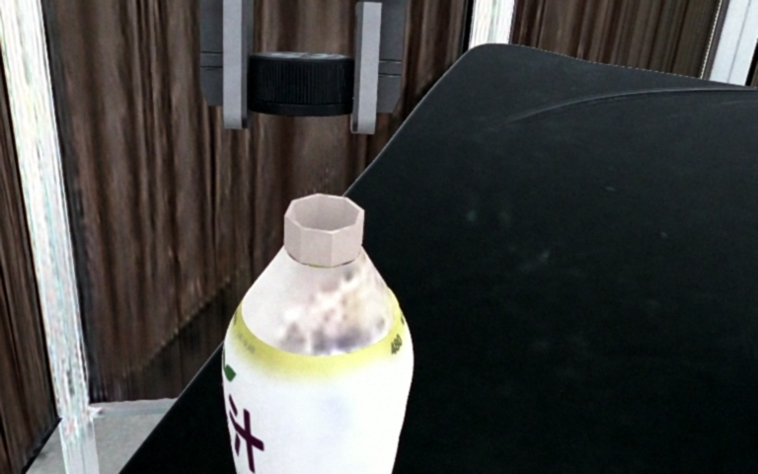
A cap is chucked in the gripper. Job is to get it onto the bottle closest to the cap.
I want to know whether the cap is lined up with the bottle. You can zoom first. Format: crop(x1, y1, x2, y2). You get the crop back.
crop(120, 0, 440, 320)
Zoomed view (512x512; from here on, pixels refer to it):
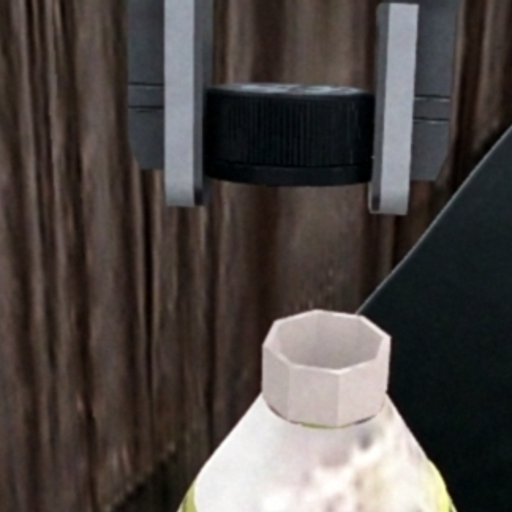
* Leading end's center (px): (289, 175)
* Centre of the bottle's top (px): (327, 340)
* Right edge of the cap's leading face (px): (373, 178)
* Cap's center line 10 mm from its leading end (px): (290, 122)
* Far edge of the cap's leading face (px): (291, 165)
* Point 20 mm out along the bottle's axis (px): (330, 250)
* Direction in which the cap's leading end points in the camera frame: [-0.04, 0.97, 0.26]
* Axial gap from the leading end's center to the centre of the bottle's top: 35.2 mm
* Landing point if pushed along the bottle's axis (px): (286, 338)
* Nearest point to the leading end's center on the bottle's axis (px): (333, 178)
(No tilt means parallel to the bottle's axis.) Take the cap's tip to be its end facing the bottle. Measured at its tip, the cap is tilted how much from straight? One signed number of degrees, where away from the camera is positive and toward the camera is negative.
-16.2°
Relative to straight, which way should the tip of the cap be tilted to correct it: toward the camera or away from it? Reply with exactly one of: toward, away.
away
